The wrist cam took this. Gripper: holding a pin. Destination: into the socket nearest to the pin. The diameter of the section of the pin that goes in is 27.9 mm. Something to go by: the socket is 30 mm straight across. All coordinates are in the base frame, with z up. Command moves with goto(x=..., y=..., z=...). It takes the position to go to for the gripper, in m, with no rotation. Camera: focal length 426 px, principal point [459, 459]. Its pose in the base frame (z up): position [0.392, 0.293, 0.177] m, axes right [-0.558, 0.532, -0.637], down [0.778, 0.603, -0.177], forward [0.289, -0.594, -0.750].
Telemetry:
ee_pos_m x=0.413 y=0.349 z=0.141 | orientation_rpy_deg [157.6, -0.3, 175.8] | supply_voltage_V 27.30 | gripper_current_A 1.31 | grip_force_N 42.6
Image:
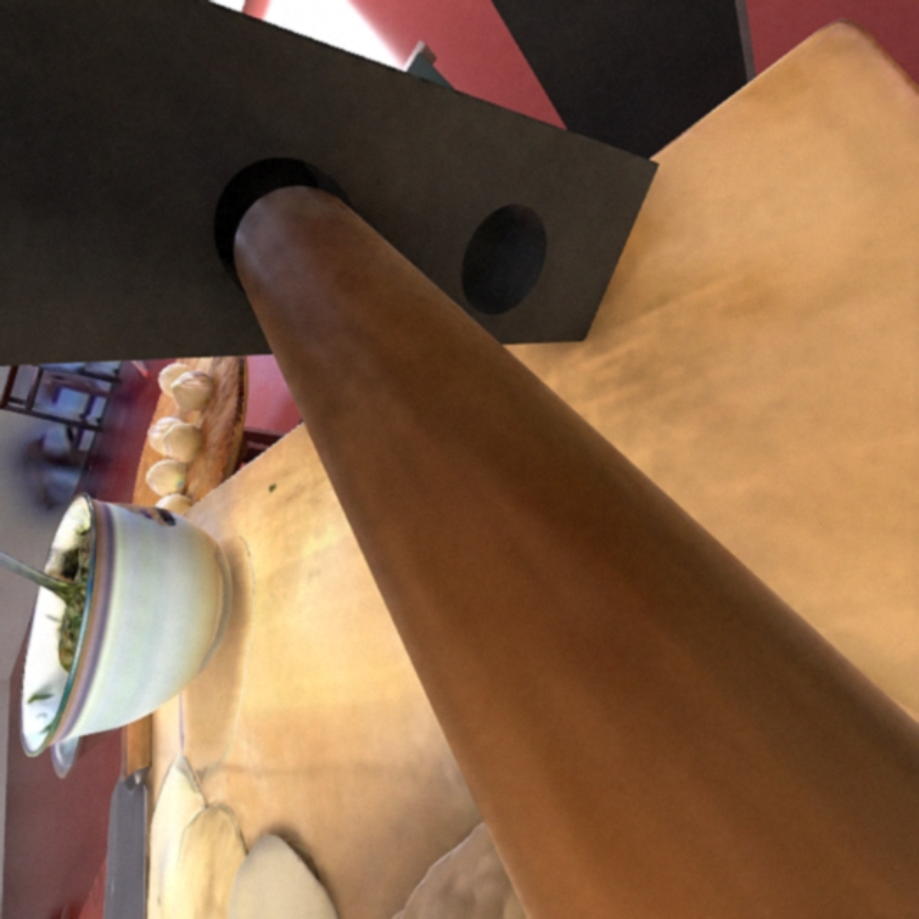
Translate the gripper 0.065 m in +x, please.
goto(x=0.478, y=0.349, z=0.141)
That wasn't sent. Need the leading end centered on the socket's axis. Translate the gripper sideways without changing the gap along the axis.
goto(x=0.412, y=0.349, z=0.143)
